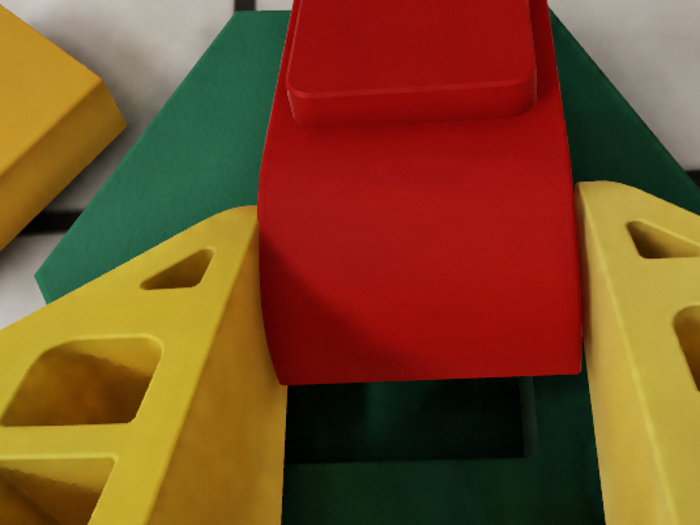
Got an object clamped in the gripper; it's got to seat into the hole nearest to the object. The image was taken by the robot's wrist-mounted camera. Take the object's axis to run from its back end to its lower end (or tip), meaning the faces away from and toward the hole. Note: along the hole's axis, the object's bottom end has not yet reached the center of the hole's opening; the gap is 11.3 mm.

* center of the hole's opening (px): (398,265)
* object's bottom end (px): (429,209)
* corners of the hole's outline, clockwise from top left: (280,105), (508,100), (539,457), (264,465)
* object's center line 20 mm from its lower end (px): (413,86)
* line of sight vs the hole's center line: 19.4 degrees
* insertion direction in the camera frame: [-0.01, 0.49, 0.87]
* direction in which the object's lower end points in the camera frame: [0.10, 0.75, 0.65]
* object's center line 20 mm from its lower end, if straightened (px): (434,135)
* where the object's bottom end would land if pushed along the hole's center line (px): (427,242)
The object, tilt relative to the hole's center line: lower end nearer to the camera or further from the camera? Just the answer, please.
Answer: nearer
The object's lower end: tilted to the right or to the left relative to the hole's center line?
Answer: right
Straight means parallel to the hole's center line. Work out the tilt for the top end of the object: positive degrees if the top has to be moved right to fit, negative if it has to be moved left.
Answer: +6.8°
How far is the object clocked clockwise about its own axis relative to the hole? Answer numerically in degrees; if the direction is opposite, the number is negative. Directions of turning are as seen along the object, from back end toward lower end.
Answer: 1.9
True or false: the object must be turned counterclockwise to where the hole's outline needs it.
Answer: True
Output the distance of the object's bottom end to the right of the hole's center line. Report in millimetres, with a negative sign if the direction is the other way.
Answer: 4
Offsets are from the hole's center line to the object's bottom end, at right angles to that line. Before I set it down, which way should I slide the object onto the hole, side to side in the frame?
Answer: Left
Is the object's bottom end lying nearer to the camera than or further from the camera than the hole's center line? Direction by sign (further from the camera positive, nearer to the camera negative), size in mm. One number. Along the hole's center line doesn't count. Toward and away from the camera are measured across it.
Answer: 3
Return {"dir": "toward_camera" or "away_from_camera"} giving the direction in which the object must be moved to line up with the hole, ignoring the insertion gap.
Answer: {"dir": "toward_camera"}
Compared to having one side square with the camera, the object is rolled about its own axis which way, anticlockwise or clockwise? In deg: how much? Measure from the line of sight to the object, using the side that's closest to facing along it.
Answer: clockwise, 6.1 degrees
